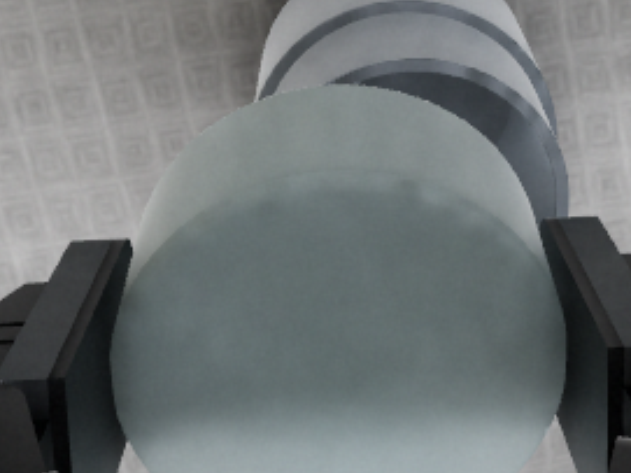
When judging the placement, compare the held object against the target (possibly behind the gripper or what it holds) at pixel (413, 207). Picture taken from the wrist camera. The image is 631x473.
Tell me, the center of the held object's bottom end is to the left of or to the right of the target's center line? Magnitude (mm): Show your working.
Leading end at [339, 263], target at [413, 207]
Gap along the axis ≈ 15.5 mm
Pushed straight on, it lands at [338, 208]
Its miss has a component of 73.9 px to the left
Scale that way ≈ 7.06 px/mm
Offset = 73.9 / 7.06 = 10.5 mm
Answer: 10.5 mm left
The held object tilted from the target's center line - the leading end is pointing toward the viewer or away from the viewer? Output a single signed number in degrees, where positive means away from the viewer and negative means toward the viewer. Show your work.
If it were straight, the held object would be seen about 29° from end-on
It's seen about 34° from end-on
Its back end leans 34 - 29 = 5° away from the viewer, so its leading end points toward the viewer
Answer: -5
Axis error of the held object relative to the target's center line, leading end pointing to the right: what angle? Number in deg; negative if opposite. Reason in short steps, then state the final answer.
Leading end at [339, 263]
20 mm back along its center line: [341, 365]
If it were straight, that would be at [340, 353]
The difference has a component of 0.7 px to the right
At about 8.84 px/mm, that's 0.7 / 8.84 = 0.1 mm
Its back end leans asin(0.1 / 20) = 0° that way
Answer: 0
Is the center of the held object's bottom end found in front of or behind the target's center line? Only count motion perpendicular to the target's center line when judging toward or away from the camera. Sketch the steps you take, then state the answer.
Leading end at [339, 263], target at [413, 207]
Gap along the axis ≈ 15.5 mm
Pushed straight on, it lands at [338, 208]
Its miss has a component of 5.3 px toward the viewer
Scale that way ≈ 6.41 px/mm
Offset = 5.3 / 6.41 = 0.8 mm
Answer: In front
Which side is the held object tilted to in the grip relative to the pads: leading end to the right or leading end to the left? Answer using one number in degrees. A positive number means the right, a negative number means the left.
0
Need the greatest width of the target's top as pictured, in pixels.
318
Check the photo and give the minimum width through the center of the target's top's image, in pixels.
281
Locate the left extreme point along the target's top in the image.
[253, 220]
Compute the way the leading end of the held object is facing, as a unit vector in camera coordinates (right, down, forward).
[-0.07, -0.35, 0.93]
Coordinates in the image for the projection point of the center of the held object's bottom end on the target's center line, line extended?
[420, 262]
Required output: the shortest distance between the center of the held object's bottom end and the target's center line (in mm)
10.5
